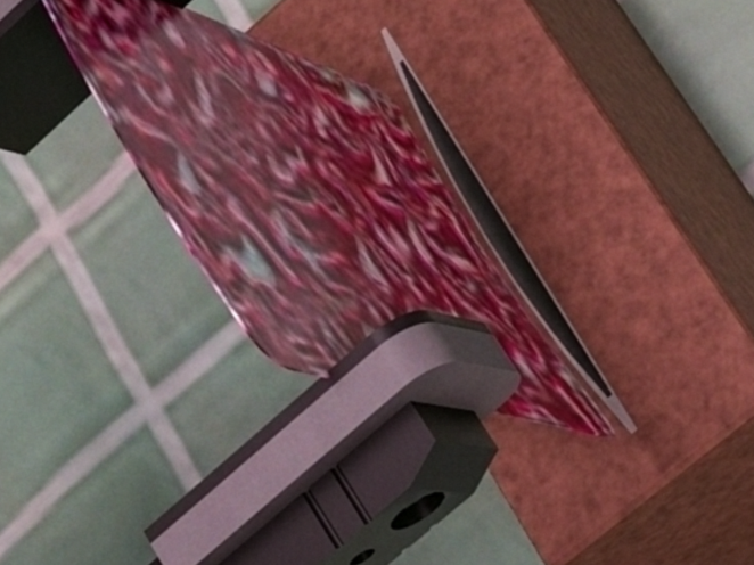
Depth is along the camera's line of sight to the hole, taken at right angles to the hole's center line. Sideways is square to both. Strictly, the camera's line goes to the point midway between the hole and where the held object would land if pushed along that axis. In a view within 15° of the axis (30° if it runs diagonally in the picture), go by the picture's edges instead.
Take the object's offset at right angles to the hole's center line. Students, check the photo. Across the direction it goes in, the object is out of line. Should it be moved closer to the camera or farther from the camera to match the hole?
Farther
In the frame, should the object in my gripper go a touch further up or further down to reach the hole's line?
up
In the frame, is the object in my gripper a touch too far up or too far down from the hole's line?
down
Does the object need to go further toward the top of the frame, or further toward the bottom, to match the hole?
Further toward the top
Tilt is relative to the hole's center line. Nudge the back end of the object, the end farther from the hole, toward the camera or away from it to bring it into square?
Away from it
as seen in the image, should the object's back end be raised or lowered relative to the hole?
it should be raised.
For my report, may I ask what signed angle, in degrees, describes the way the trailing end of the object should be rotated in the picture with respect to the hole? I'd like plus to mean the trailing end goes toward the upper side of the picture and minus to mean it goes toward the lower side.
+3.0°
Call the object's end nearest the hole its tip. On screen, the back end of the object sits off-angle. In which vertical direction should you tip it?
Up
